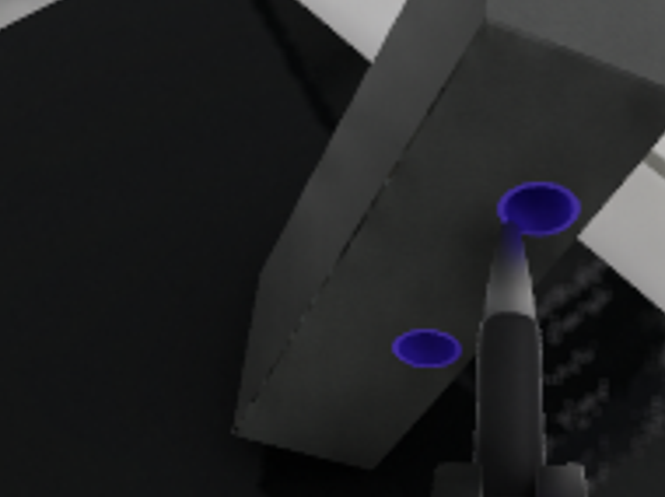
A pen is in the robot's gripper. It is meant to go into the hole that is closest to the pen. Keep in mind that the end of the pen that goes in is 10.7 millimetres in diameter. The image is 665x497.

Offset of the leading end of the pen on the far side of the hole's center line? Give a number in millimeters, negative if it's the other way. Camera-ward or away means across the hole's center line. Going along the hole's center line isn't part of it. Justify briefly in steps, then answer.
Leading end at [509, 226], hole at [538, 209]
Gap along the axis ≈ 2.3 mm
Pushed straight in, it lands at [509, 216]
Its miss has a component of 6.5 px farther from the camera
Scale that way ≈ 3.69 px/mm
Offset = 6.5 / 3.69 = 1.8 mm
=> 1.8

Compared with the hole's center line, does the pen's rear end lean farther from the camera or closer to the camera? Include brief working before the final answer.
If it were straight, the pen would be seen about 50° from end-on
It's seen about 60° from end-on
Its rear end leans 60 - 50 = 10° farther from the camera, so its leading end points closer to the camera
=> Farther
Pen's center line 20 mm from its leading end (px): [509, 329]
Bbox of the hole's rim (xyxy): [504, 186, 573, 231]
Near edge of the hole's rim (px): [538, 186]
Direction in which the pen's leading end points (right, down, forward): [0.02, -0.83, 0.56]
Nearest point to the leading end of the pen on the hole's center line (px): [539, 219]
